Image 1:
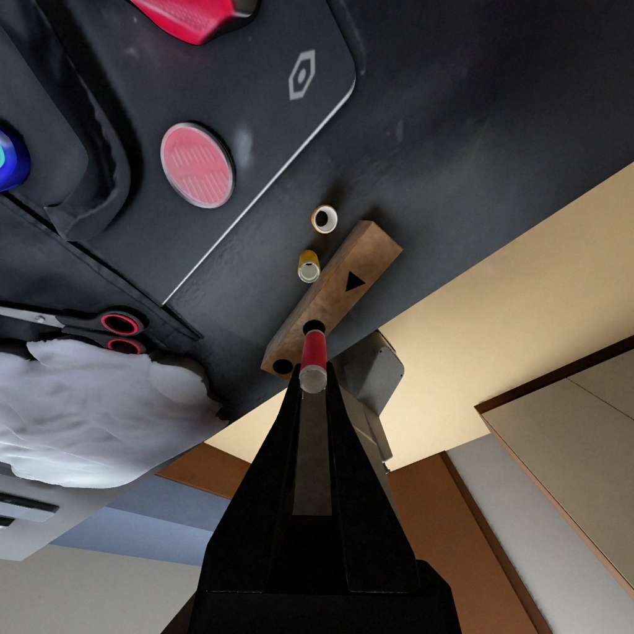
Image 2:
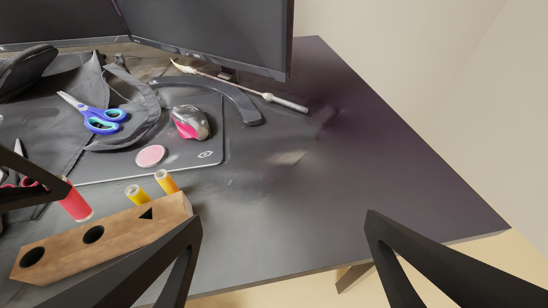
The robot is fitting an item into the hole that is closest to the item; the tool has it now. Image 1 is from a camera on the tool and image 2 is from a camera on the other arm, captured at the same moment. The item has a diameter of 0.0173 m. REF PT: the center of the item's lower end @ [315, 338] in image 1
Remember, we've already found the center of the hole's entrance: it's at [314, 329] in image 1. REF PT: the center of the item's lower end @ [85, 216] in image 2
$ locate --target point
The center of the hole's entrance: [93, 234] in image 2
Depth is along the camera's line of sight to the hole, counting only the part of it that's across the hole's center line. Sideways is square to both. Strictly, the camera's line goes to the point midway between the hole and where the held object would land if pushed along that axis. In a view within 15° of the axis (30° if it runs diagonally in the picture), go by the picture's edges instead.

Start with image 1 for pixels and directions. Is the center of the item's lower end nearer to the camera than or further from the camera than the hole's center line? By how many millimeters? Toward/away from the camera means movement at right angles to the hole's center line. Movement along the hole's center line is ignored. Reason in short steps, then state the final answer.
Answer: Image 1: leading end at [315, 338], hole at [314, 329]
Image 2: leading end at [85, 216], hole at [93, 234]
Let g be the gap along the axis, d the offset away from image 1's camera, and s the offset to the right in image 1
s ≈ 0.6 mm
In image 1 it looks 7.5 mm out along the axis: 0.54 g + 0.84 d = 7.5
In image 2 it looks 20.7 mm out along the axis: 0.71 g + 0.05 d - 0.7 s = 20.7
Solving: g = 30.5 mm, d = -10.7 mm
Answer: Nearer, 10.7 mm
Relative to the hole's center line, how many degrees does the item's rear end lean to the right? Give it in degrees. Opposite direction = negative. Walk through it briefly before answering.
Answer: Leading end at [315, 338]
50 mm back along its center line: [313, 373]
If it were straight, that would be at [318, 385]
The difference has a component of 3.8 px to the left
At about 1.64 px/mm, that's 3.8 / 1.64 = 2.3 mm
Its rear end leans asin(2.3 / 50) = 3° that way, so its leading end points to the right
Answer: -3
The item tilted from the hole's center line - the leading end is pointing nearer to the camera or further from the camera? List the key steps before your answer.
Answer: If it were straight, the item would be seen about 35° from end-on
It's seen about 25° from end-on
Its rear end leans 35 - 25 = 10° nearer to the camera, so its leading end points further from the camera
Answer: Further
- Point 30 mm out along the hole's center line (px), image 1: [315, 347]
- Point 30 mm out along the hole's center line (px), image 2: [75, 224]
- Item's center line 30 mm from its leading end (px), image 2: [69, 198]
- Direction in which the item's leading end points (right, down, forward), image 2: [-0.02, 0.80, 0.60]
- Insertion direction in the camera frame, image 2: [0.02, 0.68, 0.73]
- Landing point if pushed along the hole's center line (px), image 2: [102, 227]
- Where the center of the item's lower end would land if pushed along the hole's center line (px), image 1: [314, 320]
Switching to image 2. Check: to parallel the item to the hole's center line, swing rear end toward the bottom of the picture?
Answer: Yes
